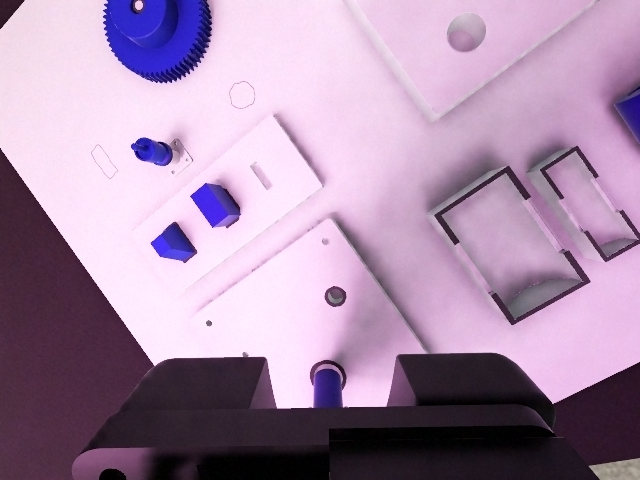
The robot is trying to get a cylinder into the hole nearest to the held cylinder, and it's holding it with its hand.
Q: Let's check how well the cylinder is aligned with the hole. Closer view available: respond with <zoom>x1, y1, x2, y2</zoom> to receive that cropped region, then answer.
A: <zoom>270, 340, 370, 440</zoom>
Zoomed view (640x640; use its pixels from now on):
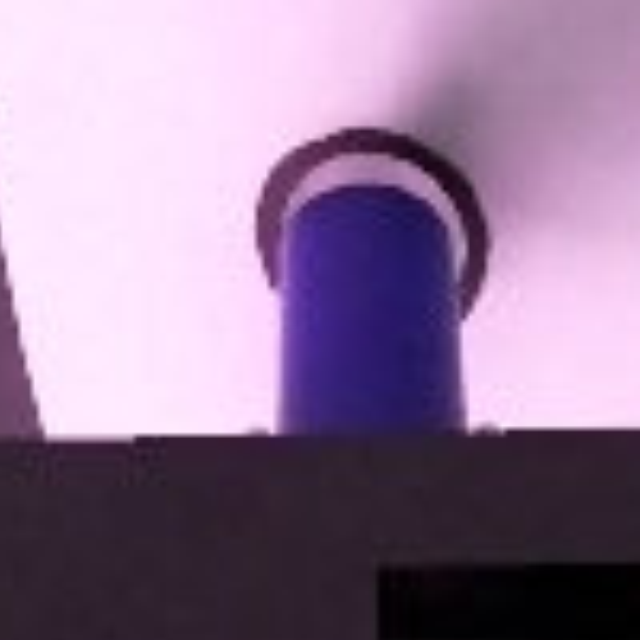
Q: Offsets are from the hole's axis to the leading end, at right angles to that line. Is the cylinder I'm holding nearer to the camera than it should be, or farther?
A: It's nearer than it should be.
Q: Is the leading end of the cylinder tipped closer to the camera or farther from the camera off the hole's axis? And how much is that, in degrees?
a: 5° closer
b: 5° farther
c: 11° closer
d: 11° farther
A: c
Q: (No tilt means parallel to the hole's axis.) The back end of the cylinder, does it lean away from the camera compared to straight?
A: Yes
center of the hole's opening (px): [372, 241]
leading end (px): [366, 247]
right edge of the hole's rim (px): [464, 266]
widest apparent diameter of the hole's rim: 188 px
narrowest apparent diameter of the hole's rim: 169 px
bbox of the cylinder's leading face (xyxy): [280, 178, 452, 314]
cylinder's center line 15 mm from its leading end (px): [370, 389]
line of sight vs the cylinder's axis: 45°
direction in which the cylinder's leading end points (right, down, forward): [0.00, -0.32, 0.95]
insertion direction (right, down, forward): [0.15, -0.11, 0.98]
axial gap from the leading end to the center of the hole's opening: 4.1 mm
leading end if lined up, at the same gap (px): [367, 267]
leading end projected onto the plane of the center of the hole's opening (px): [371, 221]
